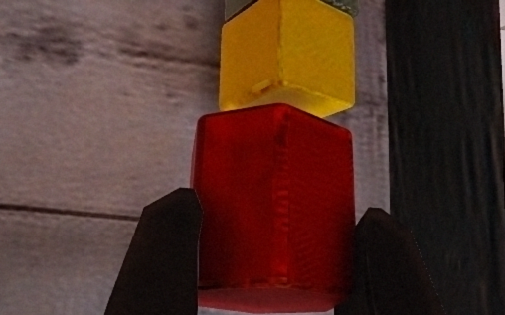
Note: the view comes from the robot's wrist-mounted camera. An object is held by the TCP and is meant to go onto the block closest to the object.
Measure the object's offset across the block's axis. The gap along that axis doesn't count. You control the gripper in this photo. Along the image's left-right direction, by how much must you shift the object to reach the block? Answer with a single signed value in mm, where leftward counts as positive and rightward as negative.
-4 mm

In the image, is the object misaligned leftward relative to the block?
Yes

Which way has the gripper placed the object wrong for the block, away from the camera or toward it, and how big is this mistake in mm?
Toward the camera, 18 mm.

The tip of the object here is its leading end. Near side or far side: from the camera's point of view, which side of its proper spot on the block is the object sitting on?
Near side

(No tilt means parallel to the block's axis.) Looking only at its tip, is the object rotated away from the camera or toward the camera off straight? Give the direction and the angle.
Away from the camera, 9.2°

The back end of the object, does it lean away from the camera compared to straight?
No
